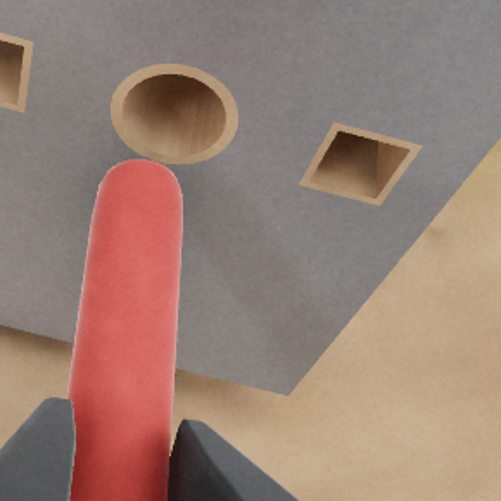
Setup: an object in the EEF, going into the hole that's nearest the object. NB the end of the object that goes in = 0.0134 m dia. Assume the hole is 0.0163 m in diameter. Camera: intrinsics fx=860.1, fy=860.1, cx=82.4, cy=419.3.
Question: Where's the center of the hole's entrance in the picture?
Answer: [173, 117]

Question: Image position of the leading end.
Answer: [140, 185]

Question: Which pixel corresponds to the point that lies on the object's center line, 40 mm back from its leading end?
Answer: [117, 421]

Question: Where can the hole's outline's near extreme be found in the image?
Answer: [182, 75]

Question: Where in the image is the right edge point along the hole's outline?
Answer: [225, 127]

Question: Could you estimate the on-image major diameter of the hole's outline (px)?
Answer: 106 px

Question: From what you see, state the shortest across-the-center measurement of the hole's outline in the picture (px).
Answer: 81 px

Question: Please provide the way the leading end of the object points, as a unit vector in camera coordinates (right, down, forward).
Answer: [0.10, -0.87, 0.47]

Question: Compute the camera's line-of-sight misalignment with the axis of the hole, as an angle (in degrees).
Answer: 43.3°

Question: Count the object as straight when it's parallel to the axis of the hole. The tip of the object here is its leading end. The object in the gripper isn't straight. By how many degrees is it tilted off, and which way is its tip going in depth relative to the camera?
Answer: 1.6°, tip away from the camera

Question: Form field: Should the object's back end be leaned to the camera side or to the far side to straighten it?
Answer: The back end should be leaned 1.6° to the far side.

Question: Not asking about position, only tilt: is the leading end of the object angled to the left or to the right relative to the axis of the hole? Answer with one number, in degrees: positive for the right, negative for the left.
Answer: -4.6

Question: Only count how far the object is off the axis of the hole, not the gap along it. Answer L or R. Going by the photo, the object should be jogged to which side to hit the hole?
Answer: R

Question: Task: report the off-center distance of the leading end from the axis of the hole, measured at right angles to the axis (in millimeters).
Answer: 2.9 mm
